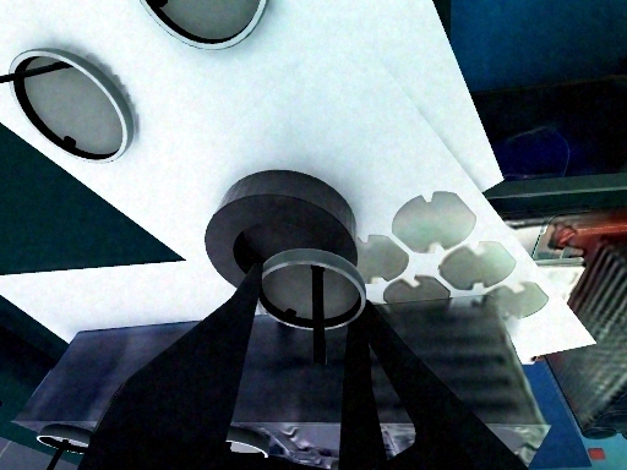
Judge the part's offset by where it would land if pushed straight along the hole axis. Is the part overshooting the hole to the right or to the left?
right
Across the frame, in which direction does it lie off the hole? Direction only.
right
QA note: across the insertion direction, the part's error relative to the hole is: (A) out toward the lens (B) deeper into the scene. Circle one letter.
A
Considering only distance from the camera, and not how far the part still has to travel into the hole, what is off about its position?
It is too close to the camera
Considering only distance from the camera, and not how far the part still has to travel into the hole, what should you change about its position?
Move it farther from the camera
